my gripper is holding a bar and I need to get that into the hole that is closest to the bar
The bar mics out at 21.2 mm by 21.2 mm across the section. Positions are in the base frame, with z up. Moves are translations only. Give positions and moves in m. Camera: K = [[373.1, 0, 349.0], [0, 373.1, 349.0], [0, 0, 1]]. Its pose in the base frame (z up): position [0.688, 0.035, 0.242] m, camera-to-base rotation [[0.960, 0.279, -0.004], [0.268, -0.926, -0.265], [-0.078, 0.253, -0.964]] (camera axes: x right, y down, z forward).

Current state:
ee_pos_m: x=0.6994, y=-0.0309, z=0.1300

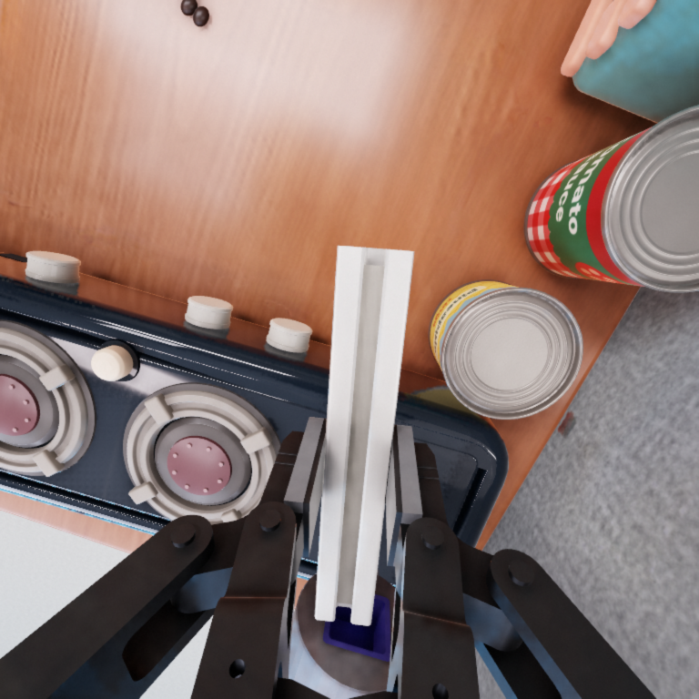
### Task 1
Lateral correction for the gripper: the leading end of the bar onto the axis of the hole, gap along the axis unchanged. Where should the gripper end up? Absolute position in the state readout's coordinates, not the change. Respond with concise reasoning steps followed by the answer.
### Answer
Now at x=0.6994, y=-0.0309, z=0.1300
Move by x=0.0086, y=0.0000, z=-0.0016
x: 0.6994 + 0.0086 = 0.7080
y: -0.0309 + 0.0000 = -0.0309
z: 0.1300 - 0.0016 = 0.1284
So: x=0.7080, y=-0.0309, z=0.1284
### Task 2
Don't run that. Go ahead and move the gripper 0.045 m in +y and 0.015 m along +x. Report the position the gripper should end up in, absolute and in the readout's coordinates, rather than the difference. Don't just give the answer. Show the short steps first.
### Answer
Now at x=0.6994, y=-0.0309, z=0.1300
Move by x=0.0150, y=0.0450, z=0.0000
x: 0.6994 + 0.0150 = 0.7144
y: -0.0309 + 0.0450 = 0.0141
z: 0.1300 + 0.0000 = 0.1300
So: x=0.7144, y=0.0141, z=0.1300
